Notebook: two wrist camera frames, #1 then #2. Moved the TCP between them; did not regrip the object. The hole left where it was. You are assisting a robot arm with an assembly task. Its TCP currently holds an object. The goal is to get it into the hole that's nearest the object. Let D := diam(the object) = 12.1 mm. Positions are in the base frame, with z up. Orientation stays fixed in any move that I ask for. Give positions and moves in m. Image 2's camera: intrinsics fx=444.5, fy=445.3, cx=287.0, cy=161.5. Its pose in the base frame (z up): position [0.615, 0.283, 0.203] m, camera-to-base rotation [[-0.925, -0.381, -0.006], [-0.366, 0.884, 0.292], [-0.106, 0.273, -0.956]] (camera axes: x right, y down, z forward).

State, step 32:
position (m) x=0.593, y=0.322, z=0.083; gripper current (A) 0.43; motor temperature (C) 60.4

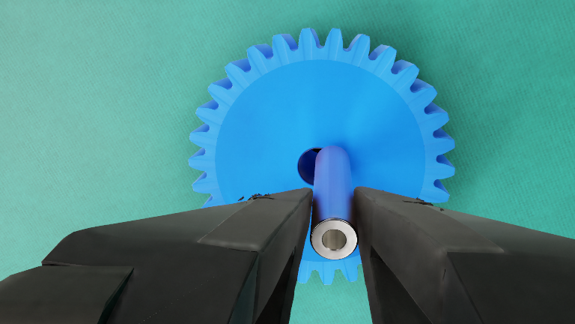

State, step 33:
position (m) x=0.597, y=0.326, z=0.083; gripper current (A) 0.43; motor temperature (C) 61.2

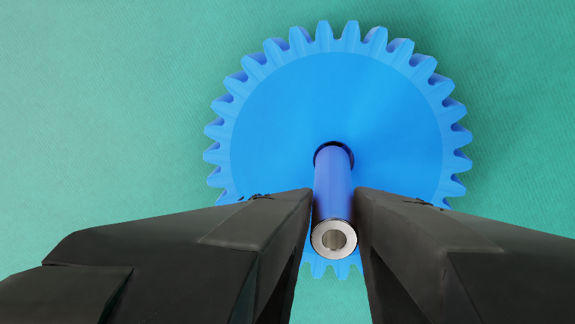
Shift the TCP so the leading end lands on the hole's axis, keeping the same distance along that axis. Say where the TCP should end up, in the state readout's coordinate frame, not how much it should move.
x=0.596, y=0.326, z=0.083

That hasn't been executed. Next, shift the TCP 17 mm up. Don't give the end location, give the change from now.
x=0.000, y=0.000, z=0.017

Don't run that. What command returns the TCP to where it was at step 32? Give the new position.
x=0.593, y=0.322, z=0.083
